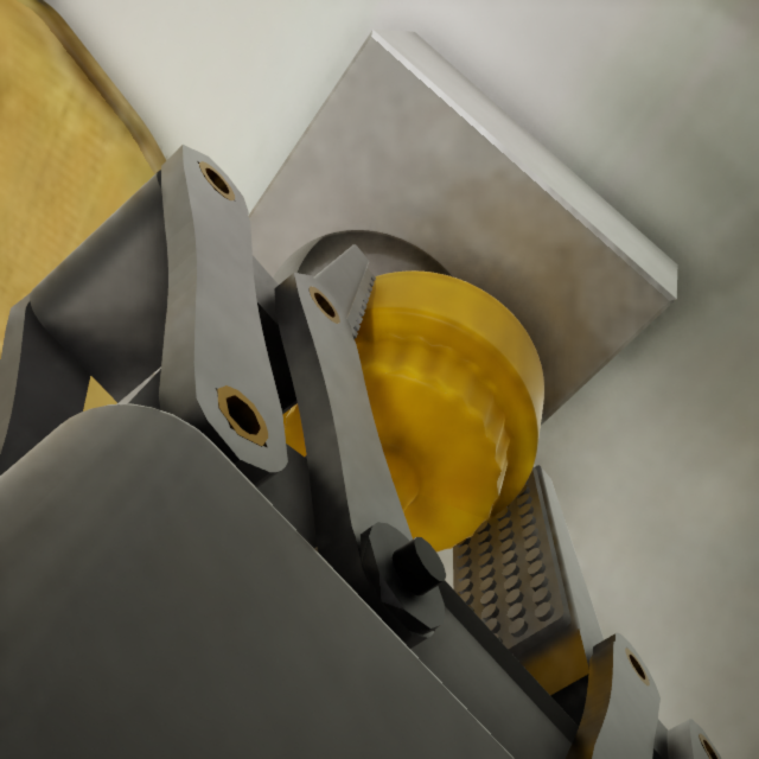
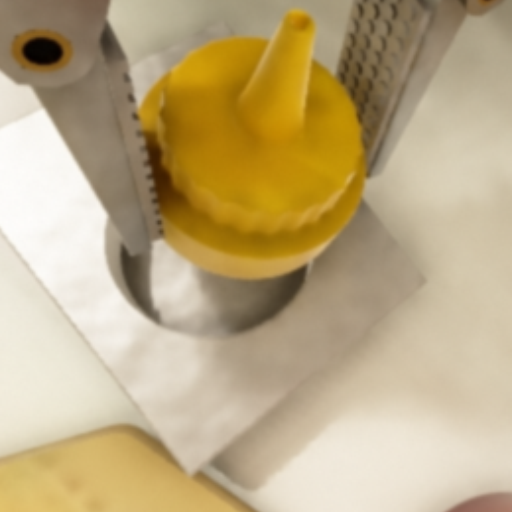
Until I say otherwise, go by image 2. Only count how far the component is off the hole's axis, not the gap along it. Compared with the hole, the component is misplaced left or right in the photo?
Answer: Right

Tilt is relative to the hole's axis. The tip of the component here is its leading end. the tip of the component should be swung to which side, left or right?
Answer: right

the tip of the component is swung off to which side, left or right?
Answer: left

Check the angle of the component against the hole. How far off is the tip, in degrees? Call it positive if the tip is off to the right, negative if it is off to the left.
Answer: -8.3°

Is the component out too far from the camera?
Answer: Yes

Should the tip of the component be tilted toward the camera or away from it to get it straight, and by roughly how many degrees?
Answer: Away from the camera, 2.5°
